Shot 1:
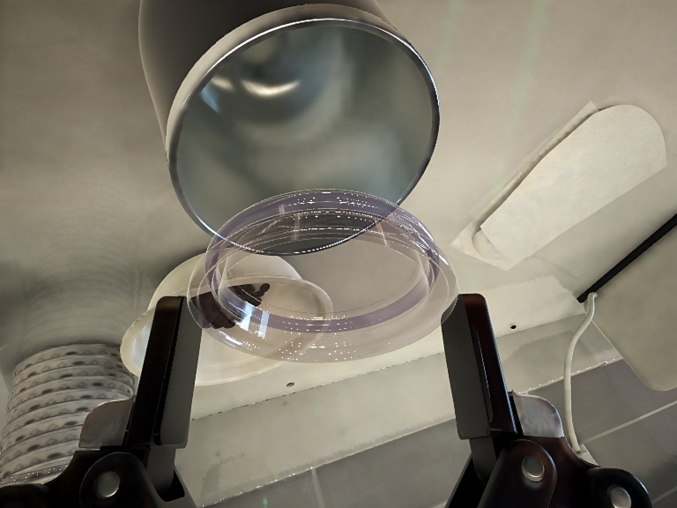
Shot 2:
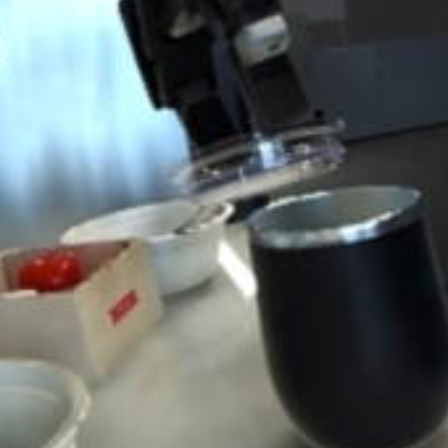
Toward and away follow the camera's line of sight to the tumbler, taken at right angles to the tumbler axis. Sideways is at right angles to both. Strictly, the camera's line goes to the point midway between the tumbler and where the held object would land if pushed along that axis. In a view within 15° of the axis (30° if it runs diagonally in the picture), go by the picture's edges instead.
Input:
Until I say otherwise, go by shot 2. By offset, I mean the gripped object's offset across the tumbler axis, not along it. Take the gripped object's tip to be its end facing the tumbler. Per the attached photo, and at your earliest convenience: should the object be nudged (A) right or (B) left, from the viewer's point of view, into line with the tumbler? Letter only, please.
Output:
A
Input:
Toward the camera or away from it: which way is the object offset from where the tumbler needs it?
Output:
Toward
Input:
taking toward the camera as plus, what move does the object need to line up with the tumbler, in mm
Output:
-9.3 mm
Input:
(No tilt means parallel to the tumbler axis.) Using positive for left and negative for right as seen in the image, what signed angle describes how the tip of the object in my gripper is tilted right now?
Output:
-7°
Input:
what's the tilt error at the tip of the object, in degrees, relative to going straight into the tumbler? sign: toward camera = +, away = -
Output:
+14°
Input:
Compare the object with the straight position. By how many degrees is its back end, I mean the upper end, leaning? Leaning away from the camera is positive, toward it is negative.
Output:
+14°
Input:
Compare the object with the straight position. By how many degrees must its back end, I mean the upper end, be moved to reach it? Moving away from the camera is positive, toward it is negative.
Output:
-14°
